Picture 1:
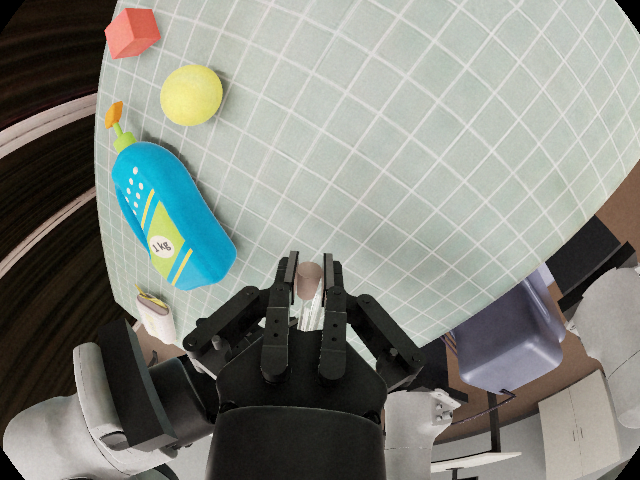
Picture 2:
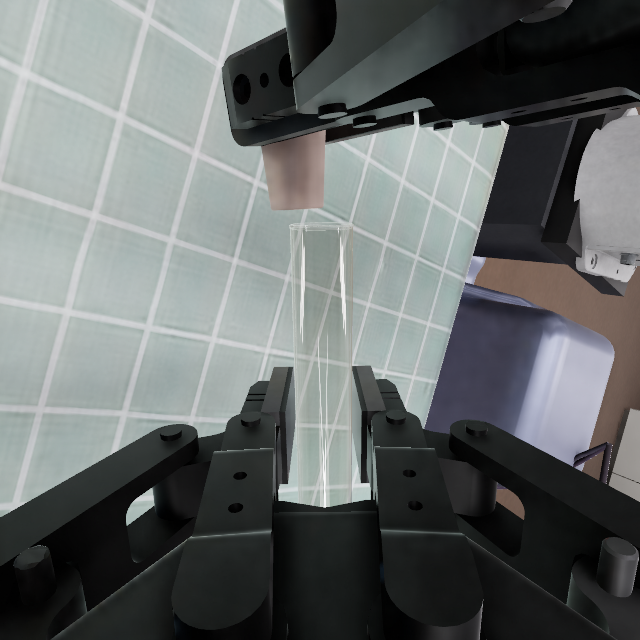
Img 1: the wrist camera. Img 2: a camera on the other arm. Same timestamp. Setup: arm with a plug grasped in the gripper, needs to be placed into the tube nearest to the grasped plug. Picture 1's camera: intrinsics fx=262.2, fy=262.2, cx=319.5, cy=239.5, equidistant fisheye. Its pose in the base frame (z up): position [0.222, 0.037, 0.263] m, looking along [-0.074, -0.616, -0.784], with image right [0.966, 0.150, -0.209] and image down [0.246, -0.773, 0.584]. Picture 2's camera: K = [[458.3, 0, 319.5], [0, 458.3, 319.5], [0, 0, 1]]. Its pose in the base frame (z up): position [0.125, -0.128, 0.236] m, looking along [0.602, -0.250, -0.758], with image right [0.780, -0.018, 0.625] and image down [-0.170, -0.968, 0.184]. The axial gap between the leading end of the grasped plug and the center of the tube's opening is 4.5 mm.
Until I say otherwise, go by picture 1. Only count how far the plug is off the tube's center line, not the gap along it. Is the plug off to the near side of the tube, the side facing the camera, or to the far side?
far

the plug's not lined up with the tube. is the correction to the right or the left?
to the right
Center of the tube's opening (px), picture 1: [313, 301]
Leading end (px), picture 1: [305, 293]
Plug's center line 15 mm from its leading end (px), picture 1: [307, 281]
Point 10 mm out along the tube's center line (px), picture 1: [314, 293]
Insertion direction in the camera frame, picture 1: [-0.15, 0.77, 0.62]
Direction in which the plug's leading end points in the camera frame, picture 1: [-0.14, 0.80, 0.58]
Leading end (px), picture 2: [297, 209]
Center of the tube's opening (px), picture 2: [321, 224]
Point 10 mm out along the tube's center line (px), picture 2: [321, 189]
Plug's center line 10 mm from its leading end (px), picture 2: [295, 173]
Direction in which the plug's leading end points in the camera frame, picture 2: [0.06, 0.97, 0.23]
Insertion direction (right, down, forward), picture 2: [0.01, 0.97, 0.25]
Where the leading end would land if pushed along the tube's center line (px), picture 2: [297, 225]
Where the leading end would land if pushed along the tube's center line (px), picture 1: [305, 297]
